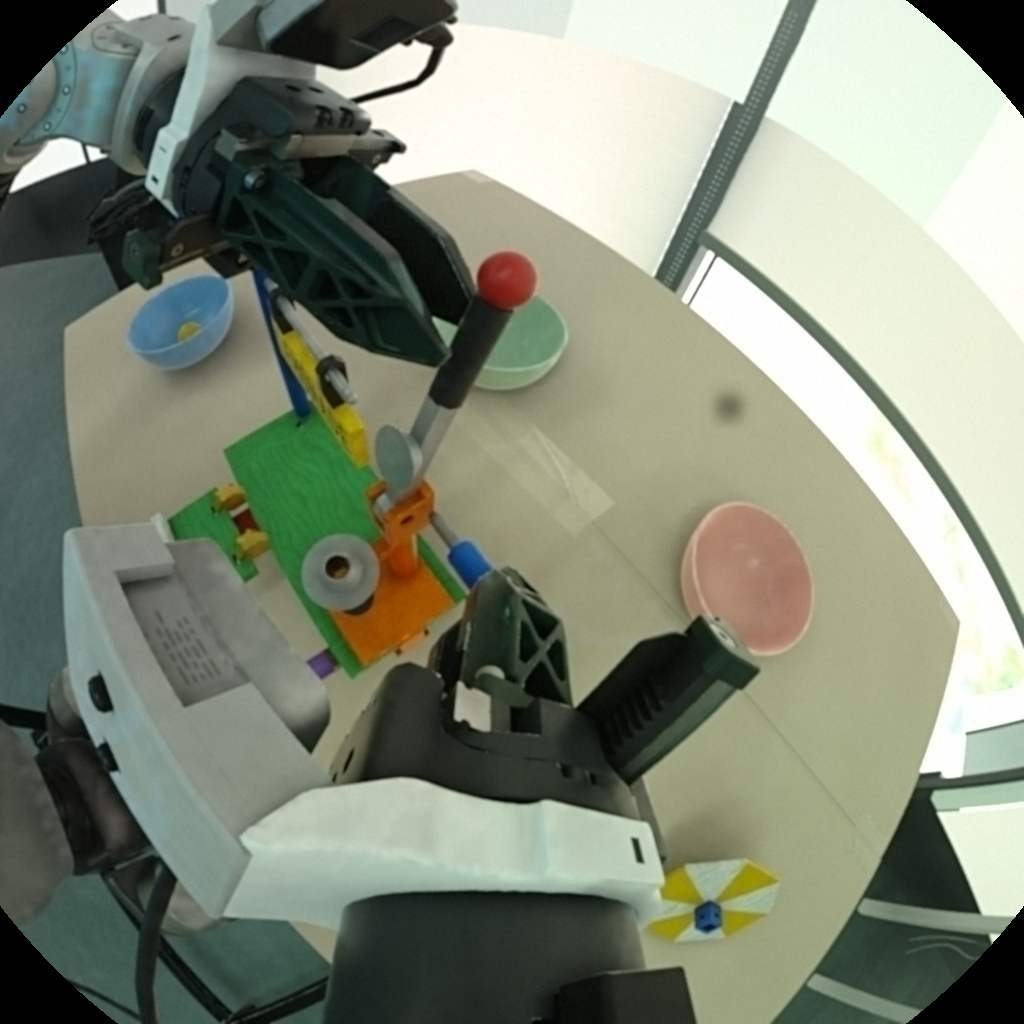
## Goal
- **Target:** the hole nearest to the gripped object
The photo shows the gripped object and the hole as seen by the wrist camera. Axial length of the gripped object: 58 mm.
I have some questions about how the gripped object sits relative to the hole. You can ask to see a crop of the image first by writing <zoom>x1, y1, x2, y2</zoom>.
<zoom>390, 480, 490, 580</zoom>
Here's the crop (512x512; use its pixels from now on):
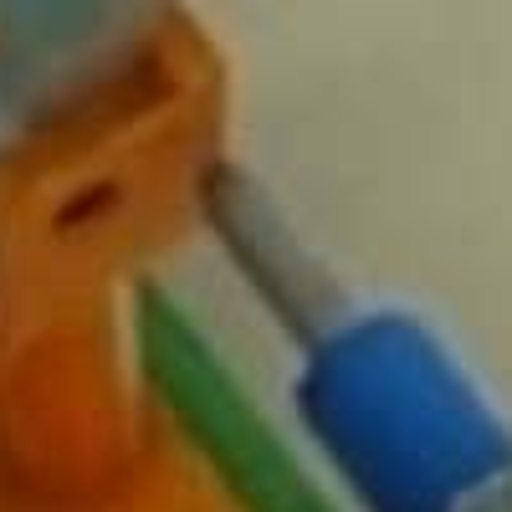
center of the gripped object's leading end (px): (214, 174)
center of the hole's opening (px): (86, 209)
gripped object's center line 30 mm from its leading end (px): (400, 420)
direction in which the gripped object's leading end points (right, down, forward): [-0.56, -0.60, 0.56]
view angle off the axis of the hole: 69°
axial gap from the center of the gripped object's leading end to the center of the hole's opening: 2.7 mm
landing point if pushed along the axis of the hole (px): (196, 150)
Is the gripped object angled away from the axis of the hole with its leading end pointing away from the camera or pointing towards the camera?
away
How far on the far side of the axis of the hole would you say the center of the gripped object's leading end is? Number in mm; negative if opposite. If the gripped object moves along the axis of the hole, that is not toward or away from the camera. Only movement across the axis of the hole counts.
4.4
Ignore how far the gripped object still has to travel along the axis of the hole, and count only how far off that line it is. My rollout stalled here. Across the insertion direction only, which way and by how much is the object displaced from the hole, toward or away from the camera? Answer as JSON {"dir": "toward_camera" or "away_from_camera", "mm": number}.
{"dir": "away_from_camera", "mm": 4.4}
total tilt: 21°
